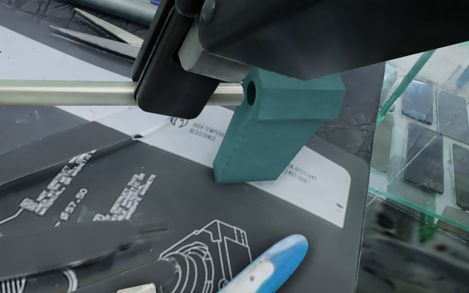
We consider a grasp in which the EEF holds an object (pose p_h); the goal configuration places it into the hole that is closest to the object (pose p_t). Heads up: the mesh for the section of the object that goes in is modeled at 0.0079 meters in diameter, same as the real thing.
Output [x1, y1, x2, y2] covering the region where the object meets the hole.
[200, 30, 300, 130]
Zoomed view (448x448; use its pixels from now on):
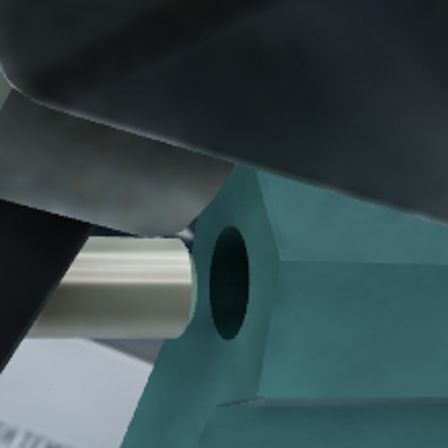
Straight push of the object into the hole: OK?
No. Shift the object 3.6 mm further from the camera. Then push it straight in.
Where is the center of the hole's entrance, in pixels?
x=228, y=283
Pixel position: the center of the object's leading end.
x=184, y=288
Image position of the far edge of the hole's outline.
x=209, y=283
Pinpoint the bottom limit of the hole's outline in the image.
x=227, y=341
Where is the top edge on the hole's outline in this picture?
x=230, y=225
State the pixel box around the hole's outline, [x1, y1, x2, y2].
[209, 225, 249, 341]
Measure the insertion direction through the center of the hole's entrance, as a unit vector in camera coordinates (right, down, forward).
[0.95, -0.03, 0.31]
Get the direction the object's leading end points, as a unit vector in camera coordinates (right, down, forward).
[0.95, -0.03, 0.30]
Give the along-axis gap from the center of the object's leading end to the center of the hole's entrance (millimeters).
5.1 mm
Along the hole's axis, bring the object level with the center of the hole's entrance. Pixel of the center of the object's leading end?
x=244, y=289
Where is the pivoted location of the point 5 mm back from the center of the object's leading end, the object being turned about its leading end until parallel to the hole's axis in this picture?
x=125, y=287
